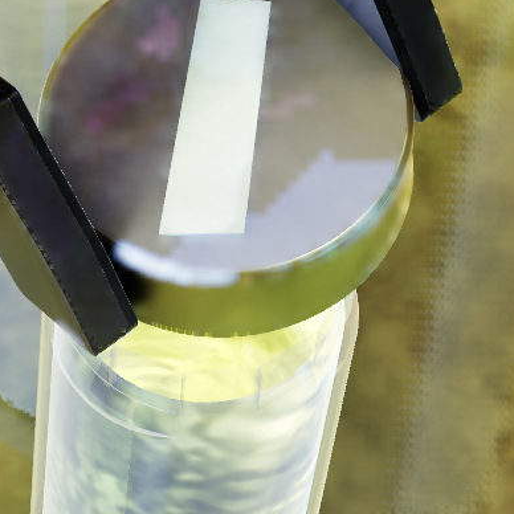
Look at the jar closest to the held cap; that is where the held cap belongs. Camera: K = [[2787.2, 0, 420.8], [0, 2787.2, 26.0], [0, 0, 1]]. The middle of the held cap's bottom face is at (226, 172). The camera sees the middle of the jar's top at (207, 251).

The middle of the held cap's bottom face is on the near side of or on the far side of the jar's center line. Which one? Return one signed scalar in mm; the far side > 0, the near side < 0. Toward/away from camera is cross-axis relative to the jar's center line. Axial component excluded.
-6
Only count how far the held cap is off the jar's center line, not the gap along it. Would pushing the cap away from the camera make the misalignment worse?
No
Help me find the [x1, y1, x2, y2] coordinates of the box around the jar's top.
[58, 131, 355, 380]
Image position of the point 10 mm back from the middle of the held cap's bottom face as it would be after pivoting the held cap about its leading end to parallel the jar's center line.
(231, 125)
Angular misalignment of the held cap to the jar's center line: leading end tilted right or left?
right
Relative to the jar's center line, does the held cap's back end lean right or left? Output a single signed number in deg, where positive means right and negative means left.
-5
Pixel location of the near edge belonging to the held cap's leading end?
(214, 339)
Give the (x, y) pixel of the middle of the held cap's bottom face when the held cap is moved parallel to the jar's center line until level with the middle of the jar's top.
(216, 293)
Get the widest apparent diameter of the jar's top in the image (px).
299
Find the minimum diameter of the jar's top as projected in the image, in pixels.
249
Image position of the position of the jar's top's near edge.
(196, 382)
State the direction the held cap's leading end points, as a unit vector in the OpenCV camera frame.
[-0.02, 0.56, 0.83]
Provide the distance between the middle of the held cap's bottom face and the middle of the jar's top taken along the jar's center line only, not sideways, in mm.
28
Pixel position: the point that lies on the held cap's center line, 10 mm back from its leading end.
(223, 129)
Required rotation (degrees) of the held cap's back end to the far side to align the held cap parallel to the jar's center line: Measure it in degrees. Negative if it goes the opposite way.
4
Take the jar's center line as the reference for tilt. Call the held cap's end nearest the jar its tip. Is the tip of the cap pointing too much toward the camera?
No
